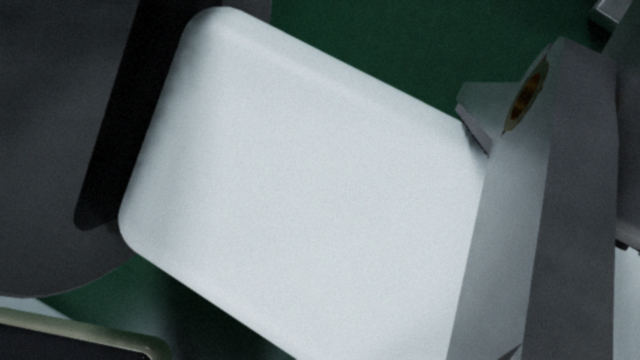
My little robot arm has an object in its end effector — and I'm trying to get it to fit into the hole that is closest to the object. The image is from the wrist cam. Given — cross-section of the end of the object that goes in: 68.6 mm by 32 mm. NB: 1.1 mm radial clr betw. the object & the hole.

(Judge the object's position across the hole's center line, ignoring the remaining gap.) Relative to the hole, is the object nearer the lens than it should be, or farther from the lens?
Farther
